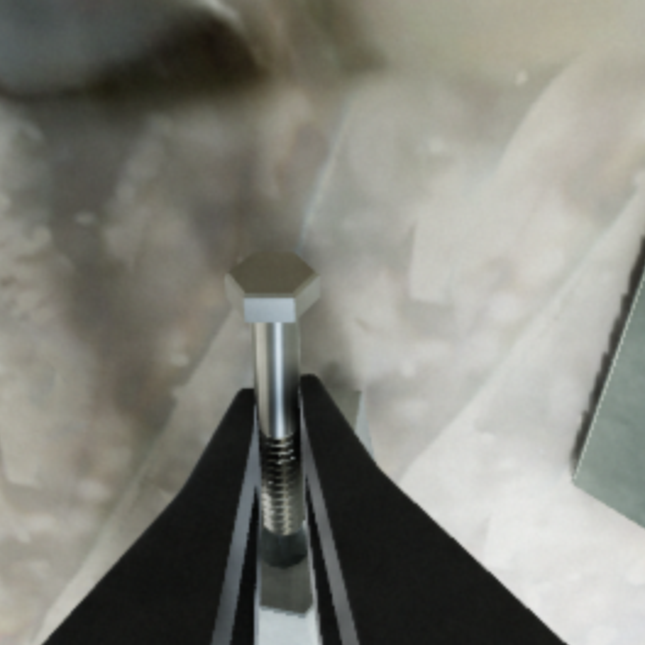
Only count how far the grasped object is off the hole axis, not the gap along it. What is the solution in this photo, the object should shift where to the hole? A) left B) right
A
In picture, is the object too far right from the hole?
Yes
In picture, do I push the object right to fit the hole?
No
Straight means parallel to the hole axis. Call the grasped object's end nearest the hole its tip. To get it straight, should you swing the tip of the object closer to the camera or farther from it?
closer
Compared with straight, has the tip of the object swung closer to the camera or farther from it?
farther
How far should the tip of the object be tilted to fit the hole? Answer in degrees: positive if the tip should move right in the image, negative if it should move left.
+8.7°
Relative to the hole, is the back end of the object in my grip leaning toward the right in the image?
Yes
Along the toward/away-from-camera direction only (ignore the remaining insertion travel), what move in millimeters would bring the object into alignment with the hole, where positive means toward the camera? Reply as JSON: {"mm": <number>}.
{"mm": 1.9}
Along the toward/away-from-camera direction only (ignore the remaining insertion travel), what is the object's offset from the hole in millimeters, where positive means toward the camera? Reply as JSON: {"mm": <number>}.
{"mm": -1.9}
